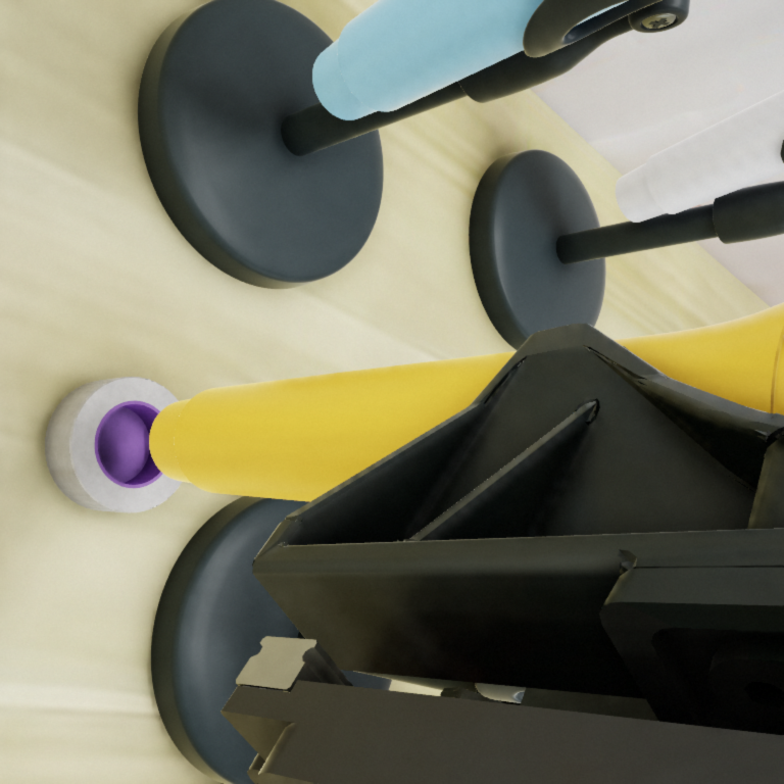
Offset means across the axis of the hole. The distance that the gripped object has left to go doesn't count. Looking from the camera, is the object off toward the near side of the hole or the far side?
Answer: Near side
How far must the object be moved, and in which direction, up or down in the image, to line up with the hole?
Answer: 1 mm down
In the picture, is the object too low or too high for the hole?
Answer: It's too high in the picture.
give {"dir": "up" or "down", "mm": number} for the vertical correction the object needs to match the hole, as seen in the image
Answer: {"dir": "down", "mm": 1}
